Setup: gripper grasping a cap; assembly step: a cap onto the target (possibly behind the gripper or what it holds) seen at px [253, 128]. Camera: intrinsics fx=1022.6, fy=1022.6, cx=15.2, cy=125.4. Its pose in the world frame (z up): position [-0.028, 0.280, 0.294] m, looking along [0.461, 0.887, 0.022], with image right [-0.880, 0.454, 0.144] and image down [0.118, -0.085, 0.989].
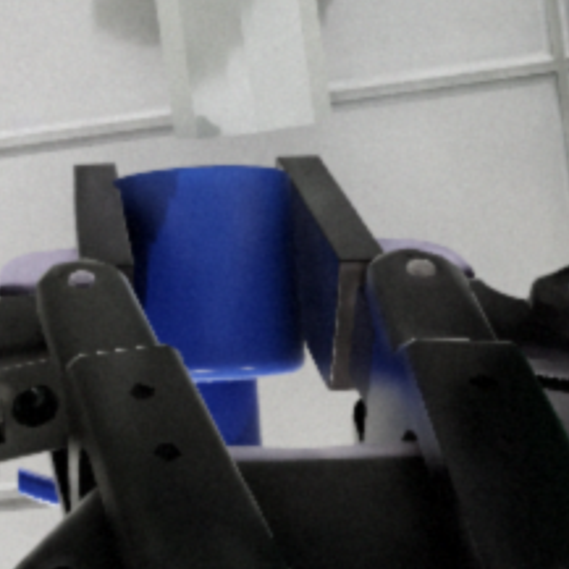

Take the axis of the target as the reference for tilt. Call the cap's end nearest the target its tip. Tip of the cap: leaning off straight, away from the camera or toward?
Away

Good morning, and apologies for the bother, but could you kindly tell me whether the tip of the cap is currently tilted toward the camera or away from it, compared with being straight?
Away

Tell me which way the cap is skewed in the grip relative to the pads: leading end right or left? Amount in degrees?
0.4 degrees left

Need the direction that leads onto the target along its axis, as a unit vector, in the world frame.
[0.00, 0.00, -1.00]

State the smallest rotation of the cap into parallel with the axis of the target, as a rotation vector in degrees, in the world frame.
[-14, 1, 0]
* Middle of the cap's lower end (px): (197, 180)
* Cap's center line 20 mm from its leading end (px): (206, 302)
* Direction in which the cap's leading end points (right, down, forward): [-0.03, -0.98, 0.21]
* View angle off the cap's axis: 81.7 degrees
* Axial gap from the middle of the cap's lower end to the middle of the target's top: 7.3 mm
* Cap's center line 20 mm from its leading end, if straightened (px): (214, 299)
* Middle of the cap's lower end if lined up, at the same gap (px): (259, 172)
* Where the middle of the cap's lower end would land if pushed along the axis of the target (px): (191, 136)
